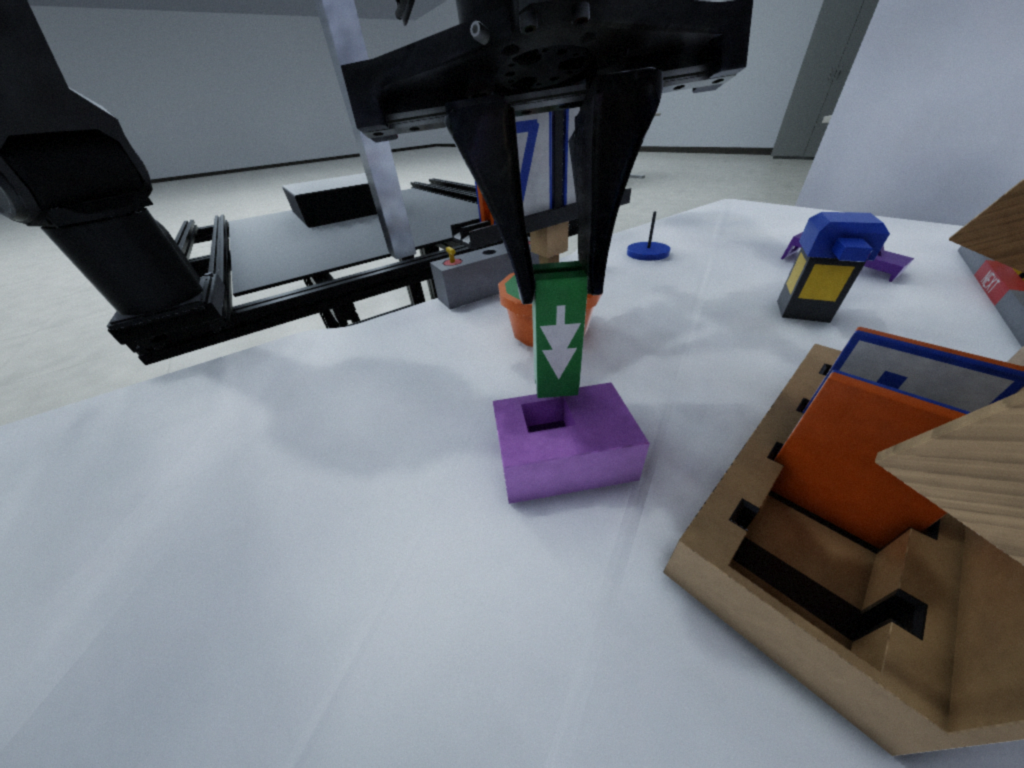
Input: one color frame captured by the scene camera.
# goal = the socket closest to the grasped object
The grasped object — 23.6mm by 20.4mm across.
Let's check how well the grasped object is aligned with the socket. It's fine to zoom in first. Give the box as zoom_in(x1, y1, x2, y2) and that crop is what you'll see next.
zoom_in(430, 160, 720, 450)
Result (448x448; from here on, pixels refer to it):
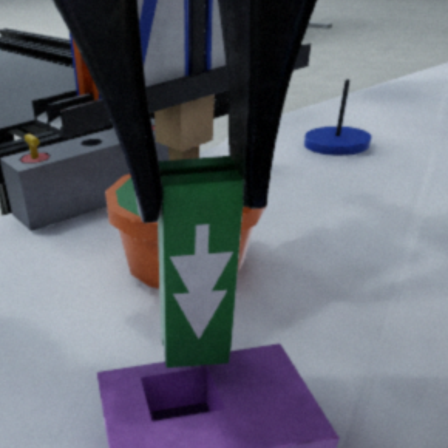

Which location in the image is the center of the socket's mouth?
(181, 392)

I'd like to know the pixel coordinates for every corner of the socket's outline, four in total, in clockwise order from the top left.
(140, 377), (207, 366), (225, 409), (152, 421)

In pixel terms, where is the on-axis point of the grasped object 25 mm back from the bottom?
(195, 295)

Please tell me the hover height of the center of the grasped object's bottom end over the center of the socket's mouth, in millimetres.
6.5

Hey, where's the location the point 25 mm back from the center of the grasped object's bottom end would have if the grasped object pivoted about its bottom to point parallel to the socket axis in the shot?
(194, 295)

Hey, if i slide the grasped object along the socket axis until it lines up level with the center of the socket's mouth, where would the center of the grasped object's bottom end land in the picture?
(193, 362)

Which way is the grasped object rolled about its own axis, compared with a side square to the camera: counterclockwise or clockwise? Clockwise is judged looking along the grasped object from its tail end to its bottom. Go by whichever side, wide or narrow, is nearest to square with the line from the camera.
counterclockwise

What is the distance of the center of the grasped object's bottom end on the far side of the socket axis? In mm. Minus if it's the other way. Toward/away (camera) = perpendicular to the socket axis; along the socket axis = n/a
17.1

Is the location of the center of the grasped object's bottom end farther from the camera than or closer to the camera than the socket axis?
farther

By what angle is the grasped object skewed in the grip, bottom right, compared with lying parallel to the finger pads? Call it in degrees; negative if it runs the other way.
-3.4

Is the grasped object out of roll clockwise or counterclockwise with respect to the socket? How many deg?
6.3° clockwise

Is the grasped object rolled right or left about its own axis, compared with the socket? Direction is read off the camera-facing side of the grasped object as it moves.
left

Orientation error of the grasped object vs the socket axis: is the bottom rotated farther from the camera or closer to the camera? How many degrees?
0.2° farther
